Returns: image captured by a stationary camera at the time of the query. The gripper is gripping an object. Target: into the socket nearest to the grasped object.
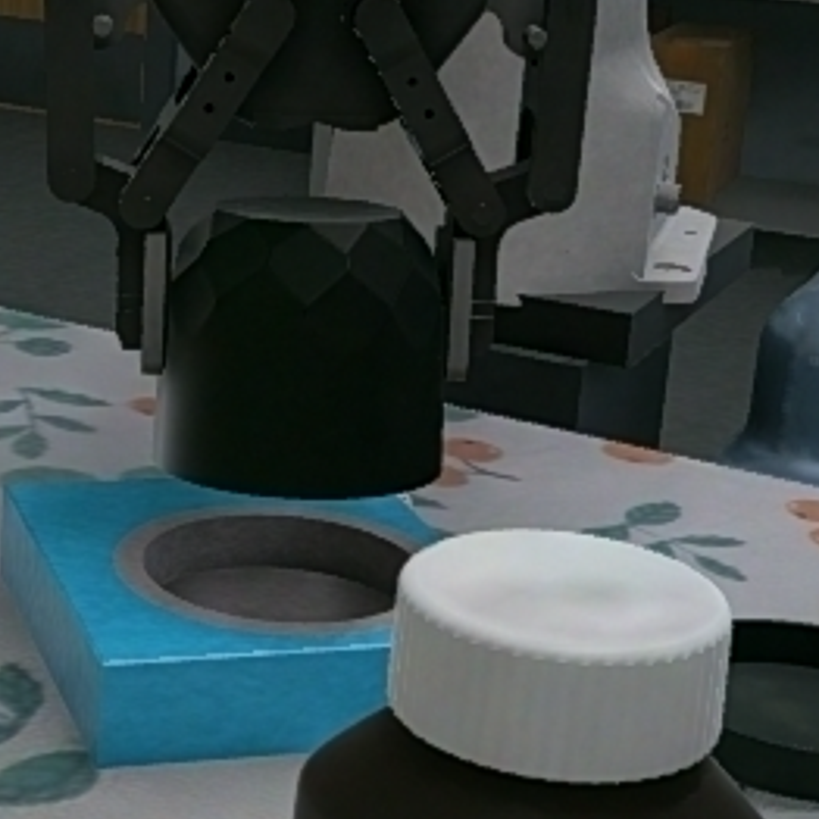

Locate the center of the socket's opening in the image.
(282, 565)

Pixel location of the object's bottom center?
(296, 461)

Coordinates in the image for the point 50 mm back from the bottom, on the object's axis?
(305, 273)

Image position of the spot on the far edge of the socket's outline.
(286, 515)

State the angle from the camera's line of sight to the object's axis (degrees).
76 degrees

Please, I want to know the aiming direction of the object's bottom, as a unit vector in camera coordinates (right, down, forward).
[-0.03, 0.98, 0.21]

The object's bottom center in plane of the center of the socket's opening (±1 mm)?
no

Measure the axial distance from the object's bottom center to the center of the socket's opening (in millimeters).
35.4 mm

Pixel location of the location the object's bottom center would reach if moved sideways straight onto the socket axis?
(291, 443)

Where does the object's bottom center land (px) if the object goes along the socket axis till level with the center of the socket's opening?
(287, 585)

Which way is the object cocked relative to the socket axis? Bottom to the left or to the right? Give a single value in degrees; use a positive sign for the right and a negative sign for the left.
1

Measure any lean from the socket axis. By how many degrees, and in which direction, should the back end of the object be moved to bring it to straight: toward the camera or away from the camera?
5°, toward the camera

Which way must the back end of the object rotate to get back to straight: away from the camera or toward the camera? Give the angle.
Toward the camera, 5°

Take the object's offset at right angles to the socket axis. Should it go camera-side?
No.

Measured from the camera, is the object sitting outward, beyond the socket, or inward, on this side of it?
Inward

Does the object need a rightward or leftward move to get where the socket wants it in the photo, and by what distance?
Leftward, 1.7 mm

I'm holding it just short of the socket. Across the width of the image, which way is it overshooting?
To the right.

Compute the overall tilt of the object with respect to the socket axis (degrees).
5 degrees
